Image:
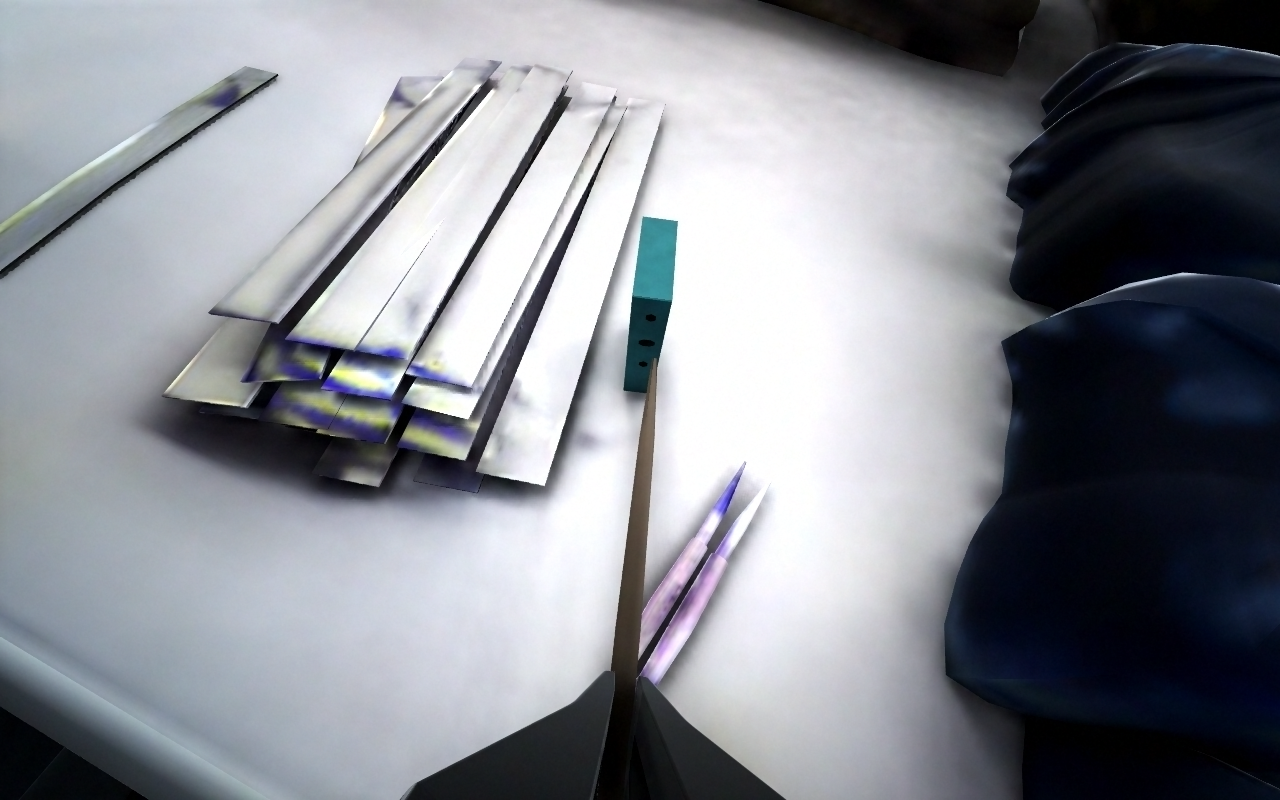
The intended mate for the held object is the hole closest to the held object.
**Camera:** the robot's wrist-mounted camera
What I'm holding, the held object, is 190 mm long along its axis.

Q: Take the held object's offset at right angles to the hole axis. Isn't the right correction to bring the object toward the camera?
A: No
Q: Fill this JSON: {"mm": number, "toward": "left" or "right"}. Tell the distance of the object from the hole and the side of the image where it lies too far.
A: {"mm": 4.0, "toward": "right"}
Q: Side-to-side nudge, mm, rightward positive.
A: -4.0 mm
